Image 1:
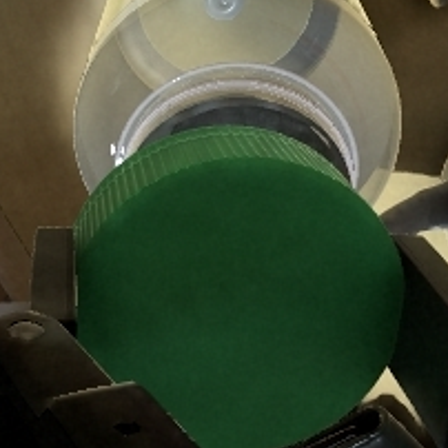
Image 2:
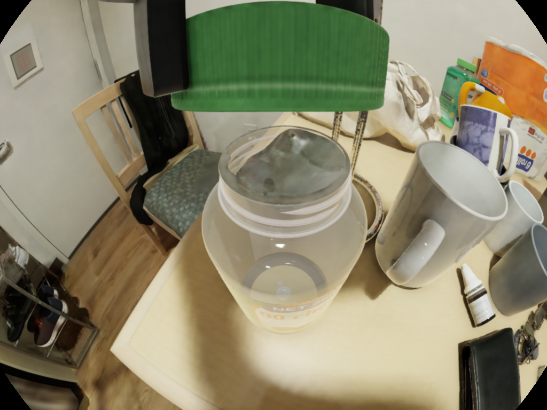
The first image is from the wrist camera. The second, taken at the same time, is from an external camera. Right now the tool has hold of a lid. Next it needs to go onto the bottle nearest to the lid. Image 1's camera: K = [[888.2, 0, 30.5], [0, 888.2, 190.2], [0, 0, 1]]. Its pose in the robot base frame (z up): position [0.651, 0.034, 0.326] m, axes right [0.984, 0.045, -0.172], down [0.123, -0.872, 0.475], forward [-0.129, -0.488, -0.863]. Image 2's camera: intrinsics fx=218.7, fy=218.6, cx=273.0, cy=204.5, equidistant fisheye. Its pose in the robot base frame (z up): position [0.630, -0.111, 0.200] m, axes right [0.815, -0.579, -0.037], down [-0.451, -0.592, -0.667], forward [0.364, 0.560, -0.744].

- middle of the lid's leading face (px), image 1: (217, 271)
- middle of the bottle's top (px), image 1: (234, 200)
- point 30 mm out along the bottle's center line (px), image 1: (238, 278)
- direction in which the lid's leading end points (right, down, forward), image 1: [0.02, -0.35, 0.94]
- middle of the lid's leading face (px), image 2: (277, 92)
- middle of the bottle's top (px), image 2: (284, 155)
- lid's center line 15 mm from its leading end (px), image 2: (277, 41)
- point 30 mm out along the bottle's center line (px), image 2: (283, 74)
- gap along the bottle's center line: 25.6 mm
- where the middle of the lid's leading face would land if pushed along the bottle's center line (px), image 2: (279, 161)
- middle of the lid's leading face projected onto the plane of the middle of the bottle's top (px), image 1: (216, 206)

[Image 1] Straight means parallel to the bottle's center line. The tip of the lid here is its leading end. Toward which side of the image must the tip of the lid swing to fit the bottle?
Right

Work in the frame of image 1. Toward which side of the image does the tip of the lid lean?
Left

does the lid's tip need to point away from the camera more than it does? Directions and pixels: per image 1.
no

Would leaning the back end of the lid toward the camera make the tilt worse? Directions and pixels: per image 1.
Yes

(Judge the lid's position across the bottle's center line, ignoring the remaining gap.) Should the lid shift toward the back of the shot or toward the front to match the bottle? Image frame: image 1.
Toward the front

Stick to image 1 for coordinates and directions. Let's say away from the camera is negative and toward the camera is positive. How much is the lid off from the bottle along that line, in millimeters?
-1.3 mm

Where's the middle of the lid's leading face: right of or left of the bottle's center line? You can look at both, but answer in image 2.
left

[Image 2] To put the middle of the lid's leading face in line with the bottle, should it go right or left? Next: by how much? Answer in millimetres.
right, 1.8 mm
